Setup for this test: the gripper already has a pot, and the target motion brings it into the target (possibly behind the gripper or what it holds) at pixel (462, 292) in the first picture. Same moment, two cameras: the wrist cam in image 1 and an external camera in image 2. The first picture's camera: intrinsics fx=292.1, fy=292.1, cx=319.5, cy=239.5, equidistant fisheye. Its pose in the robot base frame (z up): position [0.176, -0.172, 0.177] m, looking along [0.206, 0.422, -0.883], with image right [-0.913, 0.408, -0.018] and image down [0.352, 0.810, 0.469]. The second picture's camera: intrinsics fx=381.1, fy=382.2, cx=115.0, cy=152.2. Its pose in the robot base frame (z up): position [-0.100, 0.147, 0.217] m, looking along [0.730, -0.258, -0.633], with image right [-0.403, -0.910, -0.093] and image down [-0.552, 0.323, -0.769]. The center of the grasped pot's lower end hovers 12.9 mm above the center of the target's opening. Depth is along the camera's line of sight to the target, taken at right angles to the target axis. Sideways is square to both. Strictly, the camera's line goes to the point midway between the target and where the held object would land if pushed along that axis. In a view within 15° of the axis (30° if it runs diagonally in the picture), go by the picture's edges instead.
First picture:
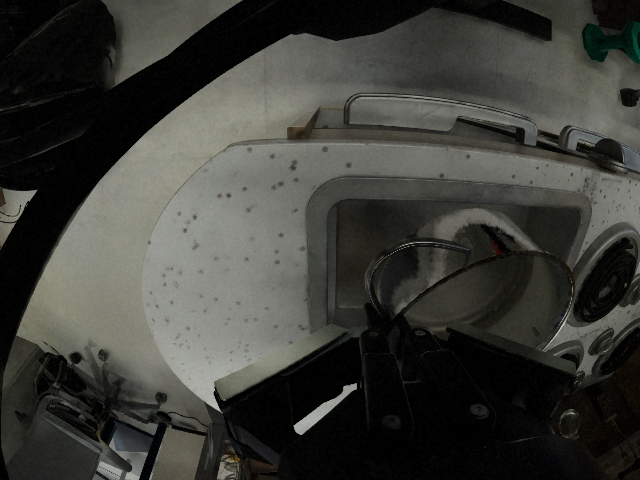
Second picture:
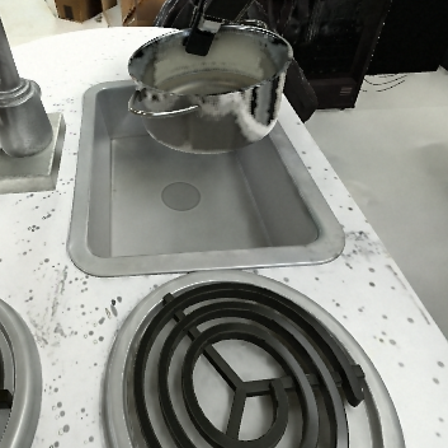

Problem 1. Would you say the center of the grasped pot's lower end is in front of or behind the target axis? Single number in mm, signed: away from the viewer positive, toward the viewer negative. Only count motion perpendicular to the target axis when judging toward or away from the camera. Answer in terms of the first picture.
-33

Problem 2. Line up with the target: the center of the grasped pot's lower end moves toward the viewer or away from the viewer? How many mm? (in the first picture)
33 mm away

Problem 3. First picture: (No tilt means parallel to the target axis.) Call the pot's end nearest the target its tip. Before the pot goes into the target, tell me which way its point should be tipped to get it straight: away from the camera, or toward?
Away

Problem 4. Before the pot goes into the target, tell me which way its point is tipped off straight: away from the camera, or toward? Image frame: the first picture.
Toward

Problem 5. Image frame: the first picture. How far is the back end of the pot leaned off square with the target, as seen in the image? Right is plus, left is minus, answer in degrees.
-4°

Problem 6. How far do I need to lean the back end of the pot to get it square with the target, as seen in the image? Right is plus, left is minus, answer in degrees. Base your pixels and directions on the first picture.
4°

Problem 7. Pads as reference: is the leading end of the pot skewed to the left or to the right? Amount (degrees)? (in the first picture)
0°

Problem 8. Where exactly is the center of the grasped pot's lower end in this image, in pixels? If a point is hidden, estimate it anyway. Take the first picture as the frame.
(454, 275)

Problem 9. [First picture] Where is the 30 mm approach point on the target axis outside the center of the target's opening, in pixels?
(476, 316)

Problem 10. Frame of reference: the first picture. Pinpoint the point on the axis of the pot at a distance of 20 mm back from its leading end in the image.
(463, 294)

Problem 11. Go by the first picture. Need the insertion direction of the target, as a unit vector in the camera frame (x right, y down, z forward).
[0.02, -0.47, 0.88]

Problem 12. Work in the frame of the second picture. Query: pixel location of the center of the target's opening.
(180, 145)

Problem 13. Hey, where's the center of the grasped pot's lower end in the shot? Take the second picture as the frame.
(207, 118)

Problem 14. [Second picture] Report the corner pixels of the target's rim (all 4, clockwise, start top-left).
(96, 88), (238, 76), (326, 243), (86, 258)

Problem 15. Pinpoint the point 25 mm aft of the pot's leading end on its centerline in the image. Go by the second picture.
(206, 94)

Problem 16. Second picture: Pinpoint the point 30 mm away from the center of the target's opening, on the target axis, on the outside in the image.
(181, 117)

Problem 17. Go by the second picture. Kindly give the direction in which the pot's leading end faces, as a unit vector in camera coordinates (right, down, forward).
[0.17, 0.78, 0.61]

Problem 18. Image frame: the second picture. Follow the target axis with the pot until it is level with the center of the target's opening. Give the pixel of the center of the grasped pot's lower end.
(206, 129)

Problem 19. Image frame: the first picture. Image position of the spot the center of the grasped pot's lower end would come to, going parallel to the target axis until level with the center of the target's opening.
(448, 266)

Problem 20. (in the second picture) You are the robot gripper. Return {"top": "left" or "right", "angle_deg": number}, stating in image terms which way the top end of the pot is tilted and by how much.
{"top": "left", "angle_deg": 5}
